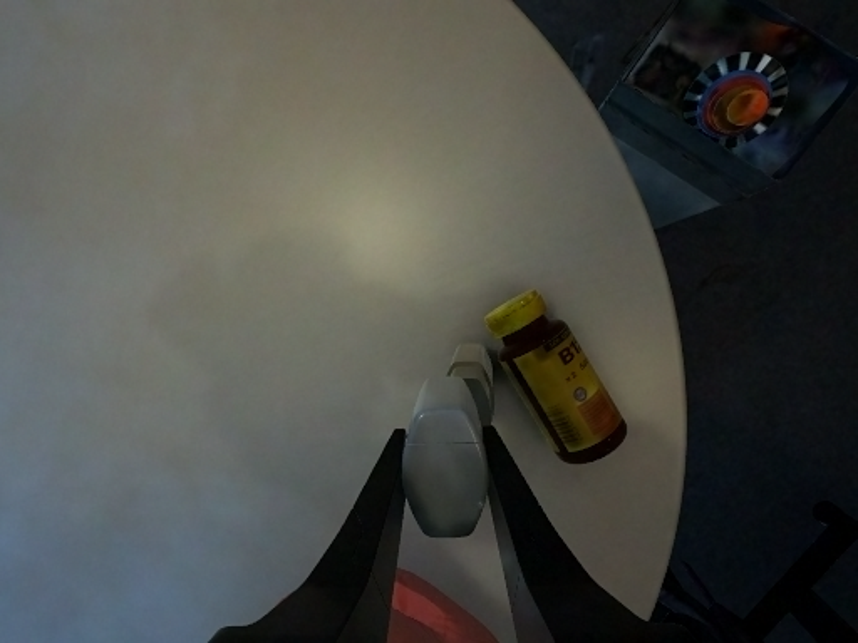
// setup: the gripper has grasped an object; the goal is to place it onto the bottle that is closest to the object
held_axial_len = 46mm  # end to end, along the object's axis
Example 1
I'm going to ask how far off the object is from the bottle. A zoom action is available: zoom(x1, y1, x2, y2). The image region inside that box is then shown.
zoom(340, 290, 550, 500)
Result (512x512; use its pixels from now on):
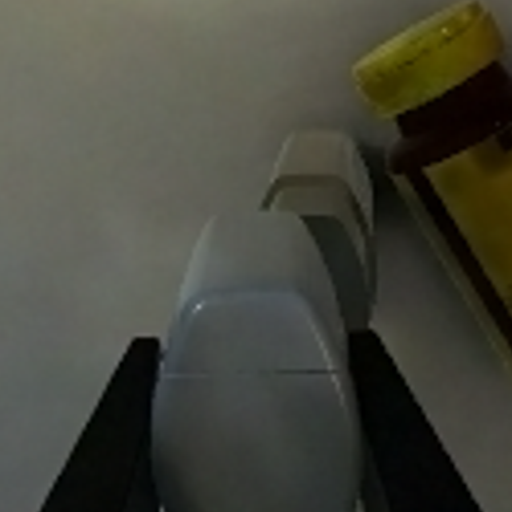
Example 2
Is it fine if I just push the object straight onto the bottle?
Not yet. Tilt the object's back end 4° left, pivoting on its leading end. Shift the object 8.5 mm right and 1.4 mm to the far side. Then guide it straight on.
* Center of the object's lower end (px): (259, 332)
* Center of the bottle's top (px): (308, 312)
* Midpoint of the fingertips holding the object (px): (245, 353)
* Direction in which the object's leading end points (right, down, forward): [0.05, -0.10, 0.99]
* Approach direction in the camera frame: [0.13, -0.10, 0.99]
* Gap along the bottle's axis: 19.5 mm
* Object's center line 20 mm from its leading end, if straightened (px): (248, 376)
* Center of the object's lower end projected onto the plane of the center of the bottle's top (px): (267, 297)
